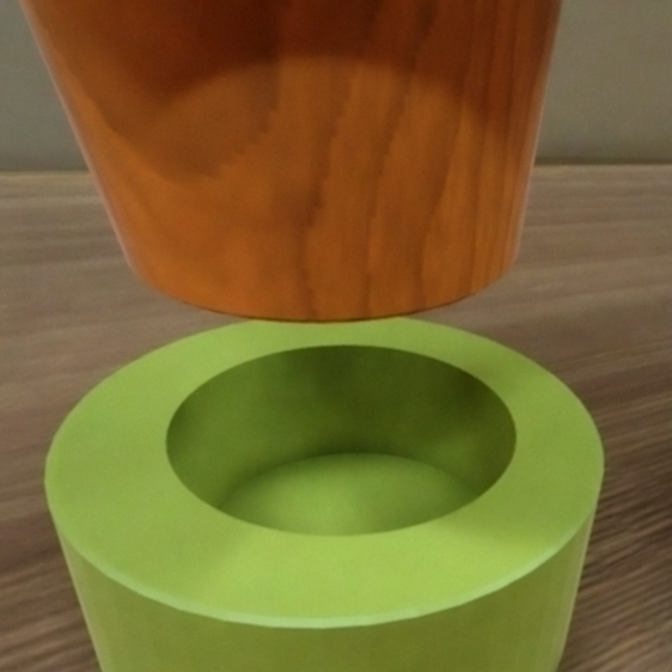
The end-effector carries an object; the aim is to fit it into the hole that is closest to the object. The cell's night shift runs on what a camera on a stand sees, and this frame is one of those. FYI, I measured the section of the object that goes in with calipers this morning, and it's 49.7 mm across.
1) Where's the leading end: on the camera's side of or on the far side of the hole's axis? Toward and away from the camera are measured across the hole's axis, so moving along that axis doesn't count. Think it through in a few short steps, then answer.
Leading end at [335, 247], hole at [352, 422]
Gap along the axis ≈ 30.0 mm
Pushed straight in, it lands at [341, 447]
Its miss has a component of 24.6 px towards the camera
Scale that way ≈ 3.84 px/mm
Offset = 24.6 / 3.84 = 6.4 mm
=> camera's side

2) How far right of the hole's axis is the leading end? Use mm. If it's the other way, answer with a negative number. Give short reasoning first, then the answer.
Leading end at [335, 247], hole at [352, 422]
Gap along the axis ≈ 30.0 mm
Pushed straight in, it lands at [341, 447]
Its miss has a component of 11.7 px left
Scale that way ≈ 7.0 px/mm
Offset = 11.7 / 7.0 = 1.7 mm
=> -1.7

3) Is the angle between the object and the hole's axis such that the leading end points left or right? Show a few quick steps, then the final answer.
Leading end at [335, 247]
20 mm back along its center line: [318, 64]
If it were straight, that would be at [330, 65]
The difference has a component of 12.4 px left
At about 9.96 px/mm, that's 12.4 / 9.96 = 1.2 mm
Its rear end leans asin(1.2 / 20) = 3° that way, so its leading end points right
=> right

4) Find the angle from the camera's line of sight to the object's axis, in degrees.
70

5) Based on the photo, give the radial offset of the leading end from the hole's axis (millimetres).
6.6
